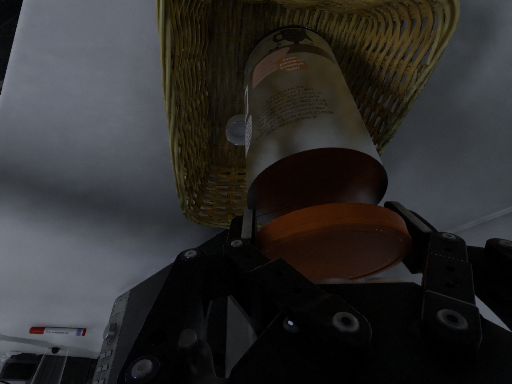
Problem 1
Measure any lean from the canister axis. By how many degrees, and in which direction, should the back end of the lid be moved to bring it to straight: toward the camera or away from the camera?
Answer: 3°, toward the camera
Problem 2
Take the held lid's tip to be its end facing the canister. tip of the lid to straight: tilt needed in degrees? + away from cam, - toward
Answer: +3°
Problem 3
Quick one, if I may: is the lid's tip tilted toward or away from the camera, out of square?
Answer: Toward
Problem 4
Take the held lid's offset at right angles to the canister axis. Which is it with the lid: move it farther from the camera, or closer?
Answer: Move it closer to the camera, 12.6 mm.
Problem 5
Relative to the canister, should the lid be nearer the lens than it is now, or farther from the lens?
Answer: Nearer
